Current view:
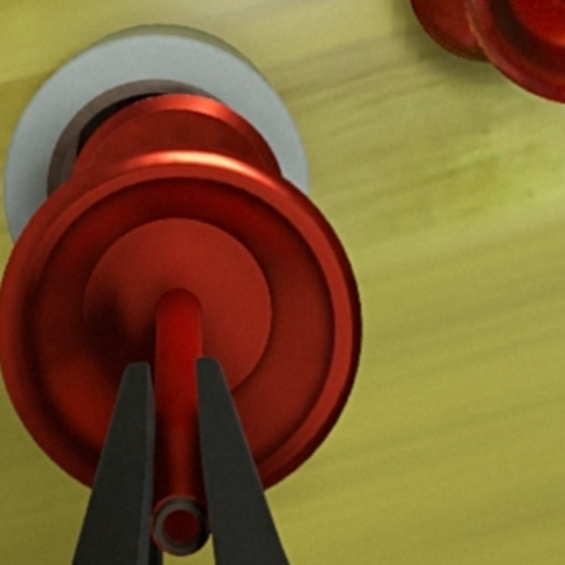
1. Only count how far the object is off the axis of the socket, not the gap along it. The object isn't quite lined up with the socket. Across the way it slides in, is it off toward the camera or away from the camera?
toward
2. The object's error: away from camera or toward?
Toward the camera.
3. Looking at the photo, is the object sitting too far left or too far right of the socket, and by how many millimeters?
Too far right, 7.0 mm
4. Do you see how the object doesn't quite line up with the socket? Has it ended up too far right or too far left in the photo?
It's ended up too far right.
